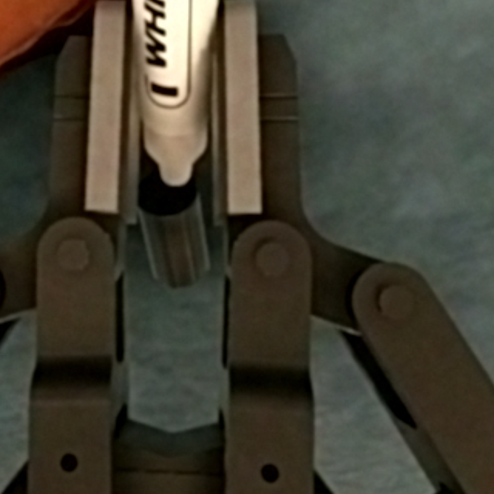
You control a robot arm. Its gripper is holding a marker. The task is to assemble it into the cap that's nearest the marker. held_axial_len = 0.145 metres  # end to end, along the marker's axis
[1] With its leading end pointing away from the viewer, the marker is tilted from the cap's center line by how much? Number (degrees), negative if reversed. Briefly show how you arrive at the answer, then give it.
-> Leading end at (175, 190)
30 mm back along its center line: (175, 95)
If it were straight, that would be at (158, 95)
The difference has a component of 3.3 px toward the viewer
At about 3.53 px/mm, that's 3.3 / 3.53 = 0.9 mm
Its back end leans asin(0.9 / 30) = 2° that way, so its leading end points away from the viewer
Answer: +2
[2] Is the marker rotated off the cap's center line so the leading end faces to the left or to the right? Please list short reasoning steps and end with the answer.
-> Leading end at (175, 190)
30 mm back along its center line: (175, 95)
If it were straight, that would be at (158, 95)
The difference has a component of 16.3 px to the right
At about 5.15 px/mm, that's 16.3 / 5.15 = 3.2 mm
Its back end leans asin(3.2 / 30) = 6° that way, so its leading end points to the left
Answer: Left
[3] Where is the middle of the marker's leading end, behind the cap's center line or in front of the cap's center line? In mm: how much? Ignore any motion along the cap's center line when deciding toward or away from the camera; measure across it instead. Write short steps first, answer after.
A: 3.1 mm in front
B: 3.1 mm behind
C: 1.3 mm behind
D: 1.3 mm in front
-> Leading end at (175, 190), cap at (166, 191)
Gap along the axis ≈ 3.5 mm
Pushed straight in, it lands at (177, 200)
Its miss has a component of 10.4 px toward the viewer
Scale that way ≈ 3.36 px/mm
Offset = 10.4 / 3.36 = 3.1 mm
Answer: A
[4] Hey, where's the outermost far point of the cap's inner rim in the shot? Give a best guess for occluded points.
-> (162, 170)
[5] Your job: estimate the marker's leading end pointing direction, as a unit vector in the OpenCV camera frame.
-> [0.06, 0.64, 0.77]
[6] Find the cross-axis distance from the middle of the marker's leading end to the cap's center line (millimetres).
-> 3.8 mm
